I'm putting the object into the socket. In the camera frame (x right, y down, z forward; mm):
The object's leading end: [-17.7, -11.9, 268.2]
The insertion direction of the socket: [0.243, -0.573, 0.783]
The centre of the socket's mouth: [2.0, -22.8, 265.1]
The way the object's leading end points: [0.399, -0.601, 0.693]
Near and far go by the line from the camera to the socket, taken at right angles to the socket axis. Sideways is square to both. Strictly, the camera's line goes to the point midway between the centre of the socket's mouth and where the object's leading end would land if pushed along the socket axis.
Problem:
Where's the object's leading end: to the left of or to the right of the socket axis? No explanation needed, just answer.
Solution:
Left

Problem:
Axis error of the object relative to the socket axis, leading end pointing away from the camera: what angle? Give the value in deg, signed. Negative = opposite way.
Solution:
-8

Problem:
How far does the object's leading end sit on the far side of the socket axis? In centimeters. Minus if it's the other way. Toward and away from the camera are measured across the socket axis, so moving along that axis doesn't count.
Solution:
1.69

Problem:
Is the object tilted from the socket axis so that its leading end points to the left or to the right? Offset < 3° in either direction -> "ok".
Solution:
Right
